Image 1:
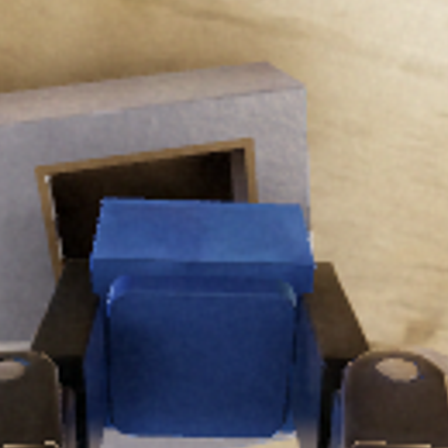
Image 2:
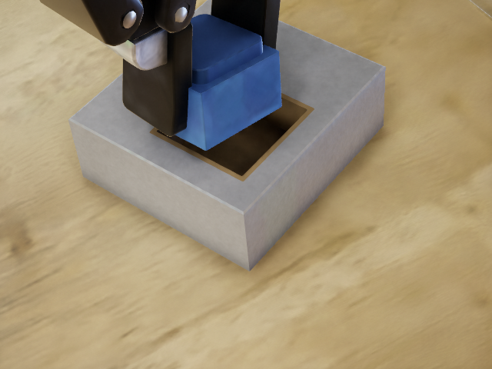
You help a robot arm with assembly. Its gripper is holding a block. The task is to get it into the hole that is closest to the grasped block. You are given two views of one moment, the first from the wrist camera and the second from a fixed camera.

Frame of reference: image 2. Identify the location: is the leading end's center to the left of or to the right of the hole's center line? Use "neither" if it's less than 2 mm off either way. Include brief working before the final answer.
Leading end at [208, 110], hole at [232, 120]
Gap along the axis ≈ 6.7 mm
Pushed straight in, it lands at [210, 126]
Its miss has a component of 22.4 px to the left
Scale that way ≈ 3.26 px/mm
Offset = 22.4 / 3.26 = 6.9 mm
Answer: left
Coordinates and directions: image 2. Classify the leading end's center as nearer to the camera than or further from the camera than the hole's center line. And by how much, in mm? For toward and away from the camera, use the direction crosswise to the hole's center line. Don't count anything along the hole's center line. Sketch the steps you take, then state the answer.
Image 2: leading end at [208, 110], hole at [232, 120]
Image 1: leading end at [199, 285], hole at [158, 253]
Let g be the gap along the axis, d the offset away from image 2's camera, and s the offset to the right in image 2
s ≈ -6.9 mm
In image 2 it looks 3.7 mm out along the axis: 0.71 g + 0.7 d + 0.01 s = 3.7
In image 1 it looks 4.6 mm across the axis (right is positive): -0.86 d - 0.51 s = 4.6
Solving: g = 6.5 mm, d = -1.3 mm
Answer: nearer, 1.3 mm
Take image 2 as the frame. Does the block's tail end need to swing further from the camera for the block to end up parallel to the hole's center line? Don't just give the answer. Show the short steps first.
If it were straight, the block would be seen about 46° from end-on
It's seen about 59° from end-on
Its tail end leans 59 - 46 = 13° further from the camera, so its leading end points nearer to the camera
Answer: no
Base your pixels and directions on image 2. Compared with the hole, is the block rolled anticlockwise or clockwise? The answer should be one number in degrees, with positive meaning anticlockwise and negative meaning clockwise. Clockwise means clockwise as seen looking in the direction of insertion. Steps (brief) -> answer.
Across its leading end, its midline runs from [169, 132] to [245, 89]
Matched to the hole, that would run from [173, 134] to [240, 88]
So it's rolled about 7° clockwise
Answer: -7
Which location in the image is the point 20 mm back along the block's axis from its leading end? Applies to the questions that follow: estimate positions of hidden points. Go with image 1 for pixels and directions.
[200, 355]
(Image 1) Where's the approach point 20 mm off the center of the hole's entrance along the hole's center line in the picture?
[175, 300]
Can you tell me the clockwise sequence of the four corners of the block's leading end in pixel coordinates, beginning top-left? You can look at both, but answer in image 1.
[103, 197], [301, 203], [284, 362], [107, 358]
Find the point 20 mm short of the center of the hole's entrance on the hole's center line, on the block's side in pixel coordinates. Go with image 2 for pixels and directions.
[227, 72]
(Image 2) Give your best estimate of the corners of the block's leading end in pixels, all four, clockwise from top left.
[134, 114], [210, 74], [282, 106], [206, 151]
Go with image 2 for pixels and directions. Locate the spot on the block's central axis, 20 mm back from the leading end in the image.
[202, 52]
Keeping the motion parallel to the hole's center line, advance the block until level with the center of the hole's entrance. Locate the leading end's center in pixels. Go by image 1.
[193, 270]
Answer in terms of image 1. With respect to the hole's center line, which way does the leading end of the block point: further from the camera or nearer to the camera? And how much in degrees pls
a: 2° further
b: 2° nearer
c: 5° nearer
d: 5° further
c
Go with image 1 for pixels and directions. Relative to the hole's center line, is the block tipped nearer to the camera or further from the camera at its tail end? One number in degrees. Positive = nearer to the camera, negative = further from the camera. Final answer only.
-5
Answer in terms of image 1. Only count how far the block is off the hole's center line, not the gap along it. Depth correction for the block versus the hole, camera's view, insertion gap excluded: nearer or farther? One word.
nearer
